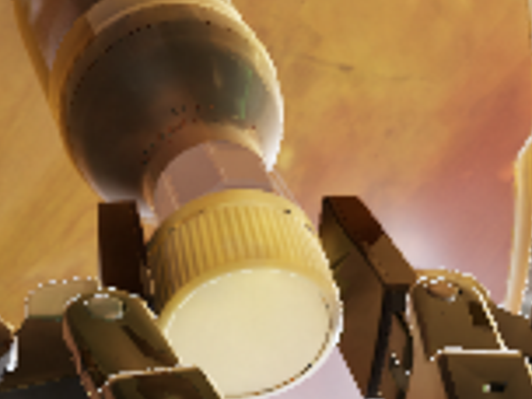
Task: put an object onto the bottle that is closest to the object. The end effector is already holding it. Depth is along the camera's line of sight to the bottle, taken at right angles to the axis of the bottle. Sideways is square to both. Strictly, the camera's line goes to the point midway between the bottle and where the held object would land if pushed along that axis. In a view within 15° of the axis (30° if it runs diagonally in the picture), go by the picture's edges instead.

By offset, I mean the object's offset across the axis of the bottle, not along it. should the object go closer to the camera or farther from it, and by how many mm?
farther from the camera, 2.1 mm
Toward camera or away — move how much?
2.1 mm away from the camera.
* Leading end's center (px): [230, 266]
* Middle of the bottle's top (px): [238, 239]
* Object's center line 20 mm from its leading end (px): [249, 340]
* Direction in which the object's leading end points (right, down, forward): [-0.02, -0.51, 0.86]
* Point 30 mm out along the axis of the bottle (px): [286, 336]
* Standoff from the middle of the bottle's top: 9.0 mm
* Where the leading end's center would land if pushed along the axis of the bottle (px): [218, 239]
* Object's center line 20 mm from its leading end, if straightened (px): [262, 333]
